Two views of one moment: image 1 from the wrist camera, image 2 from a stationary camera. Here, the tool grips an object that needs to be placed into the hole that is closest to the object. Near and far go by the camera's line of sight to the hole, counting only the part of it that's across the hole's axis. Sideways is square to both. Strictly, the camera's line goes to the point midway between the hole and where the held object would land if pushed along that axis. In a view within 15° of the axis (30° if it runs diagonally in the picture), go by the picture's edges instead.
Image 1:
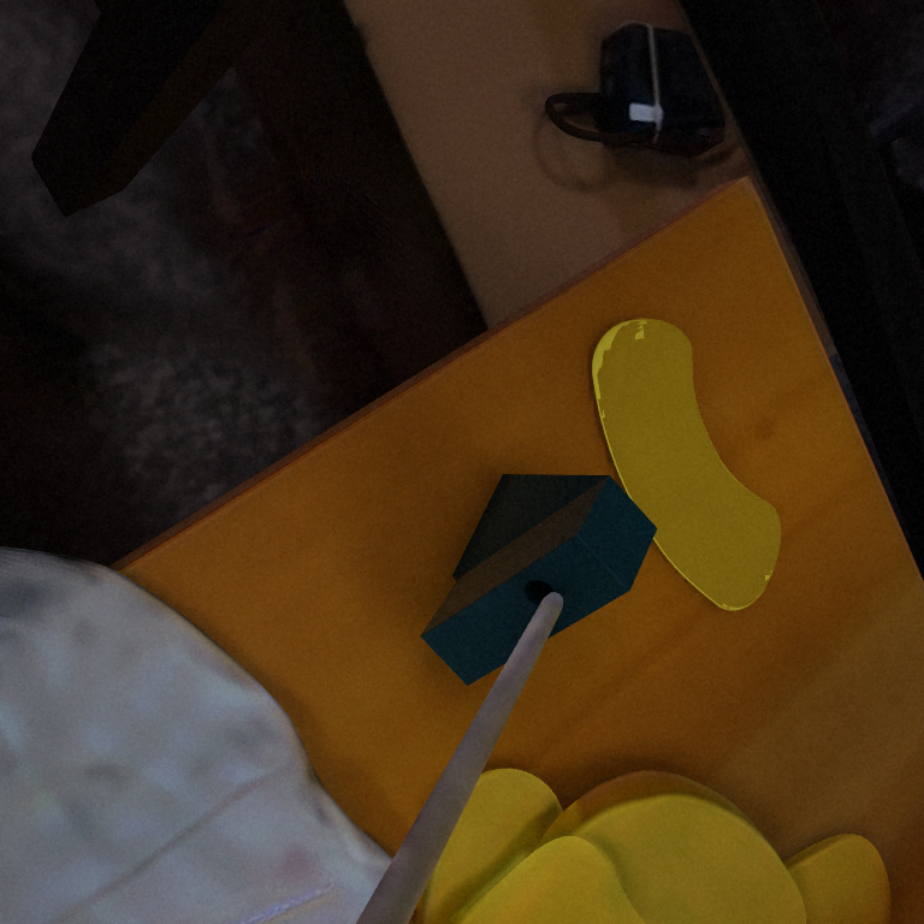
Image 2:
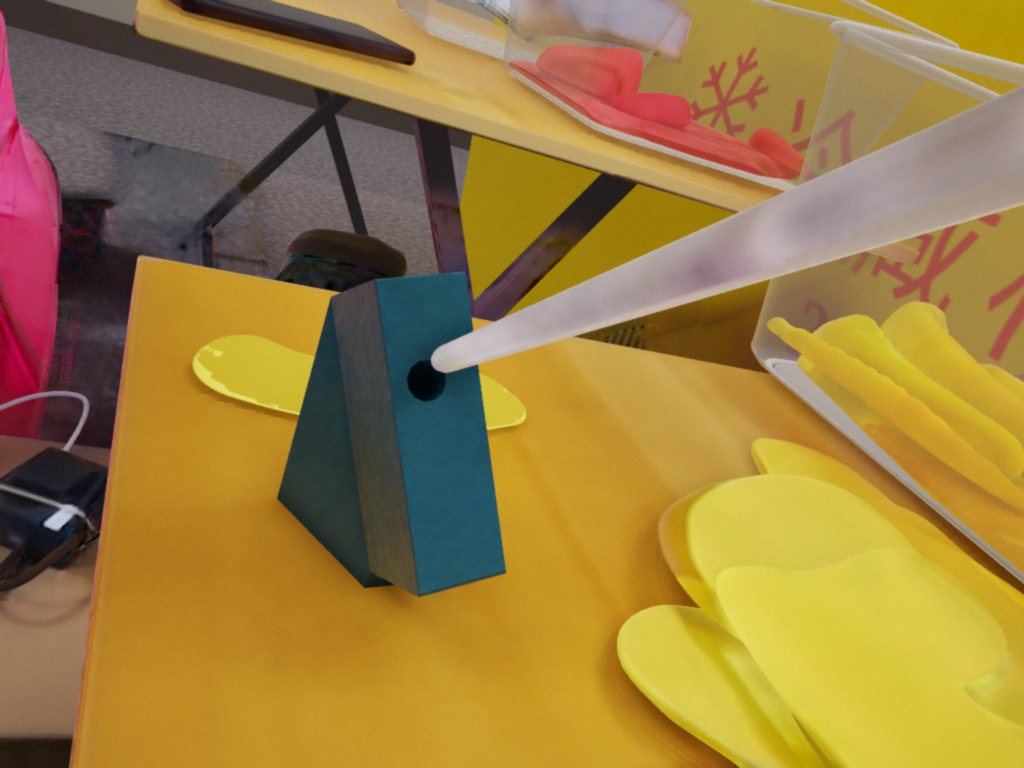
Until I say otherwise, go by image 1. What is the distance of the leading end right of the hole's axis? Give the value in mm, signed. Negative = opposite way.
4

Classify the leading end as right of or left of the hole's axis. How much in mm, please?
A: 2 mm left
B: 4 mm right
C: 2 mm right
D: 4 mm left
B

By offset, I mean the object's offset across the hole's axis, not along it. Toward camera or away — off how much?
2 mm toward the camera.

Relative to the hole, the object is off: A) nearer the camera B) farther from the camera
A

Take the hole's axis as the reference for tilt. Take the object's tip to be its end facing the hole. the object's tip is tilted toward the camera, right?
no

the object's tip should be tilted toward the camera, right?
yes

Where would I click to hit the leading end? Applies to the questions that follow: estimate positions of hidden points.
(556, 597)

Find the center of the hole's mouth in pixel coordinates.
(539, 593)

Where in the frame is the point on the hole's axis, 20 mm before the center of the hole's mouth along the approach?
(510, 645)

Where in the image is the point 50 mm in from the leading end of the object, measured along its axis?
(486, 727)

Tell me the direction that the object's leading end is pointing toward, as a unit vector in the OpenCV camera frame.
[0.34, -0.40, 0.85]

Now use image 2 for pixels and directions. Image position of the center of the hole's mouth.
(426, 380)

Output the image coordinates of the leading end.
(439, 361)

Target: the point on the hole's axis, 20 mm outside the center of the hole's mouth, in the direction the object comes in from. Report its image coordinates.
(474, 377)

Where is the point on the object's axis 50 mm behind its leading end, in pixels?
(574, 311)

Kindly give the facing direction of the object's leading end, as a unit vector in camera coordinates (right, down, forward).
[-0.42, 0.10, 0.90]

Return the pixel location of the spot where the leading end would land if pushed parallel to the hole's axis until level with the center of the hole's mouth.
(438, 361)

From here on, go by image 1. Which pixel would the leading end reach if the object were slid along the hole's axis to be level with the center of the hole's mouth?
(556, 596)
